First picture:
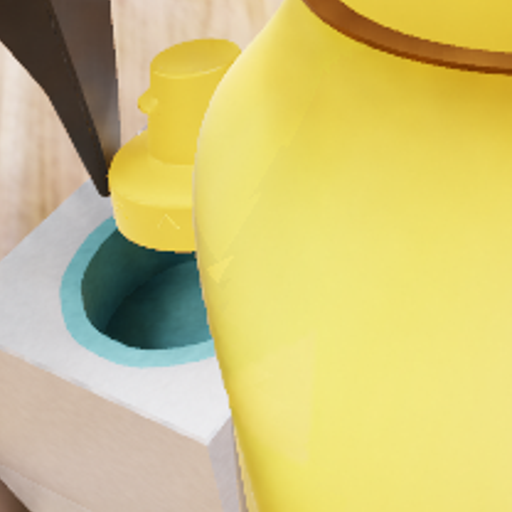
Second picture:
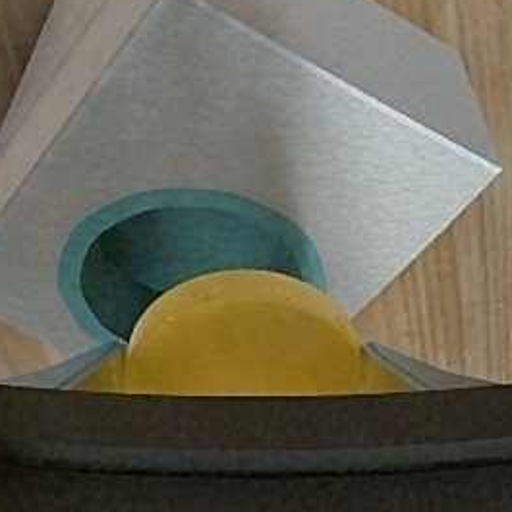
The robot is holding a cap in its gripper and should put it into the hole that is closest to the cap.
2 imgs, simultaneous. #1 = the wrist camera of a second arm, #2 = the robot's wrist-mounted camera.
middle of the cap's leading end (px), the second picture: (244, 364)
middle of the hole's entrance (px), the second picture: (191, 288)

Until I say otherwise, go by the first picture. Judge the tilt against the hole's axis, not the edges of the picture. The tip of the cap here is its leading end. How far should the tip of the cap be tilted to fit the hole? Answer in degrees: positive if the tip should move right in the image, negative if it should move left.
+3°

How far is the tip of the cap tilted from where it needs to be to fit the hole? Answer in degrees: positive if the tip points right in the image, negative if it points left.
-3°
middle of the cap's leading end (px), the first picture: (217, 195)
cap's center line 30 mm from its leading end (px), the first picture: (195, 58)
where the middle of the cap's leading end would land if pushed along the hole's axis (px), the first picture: (231, 263)
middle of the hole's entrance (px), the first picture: (183, 268)
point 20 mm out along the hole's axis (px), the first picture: (166, 195)
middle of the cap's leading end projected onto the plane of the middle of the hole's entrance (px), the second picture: (244, 291)

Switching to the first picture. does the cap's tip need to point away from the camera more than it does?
yes

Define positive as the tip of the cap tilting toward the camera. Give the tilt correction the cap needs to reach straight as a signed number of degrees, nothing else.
-13
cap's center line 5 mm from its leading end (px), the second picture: (244, 381)
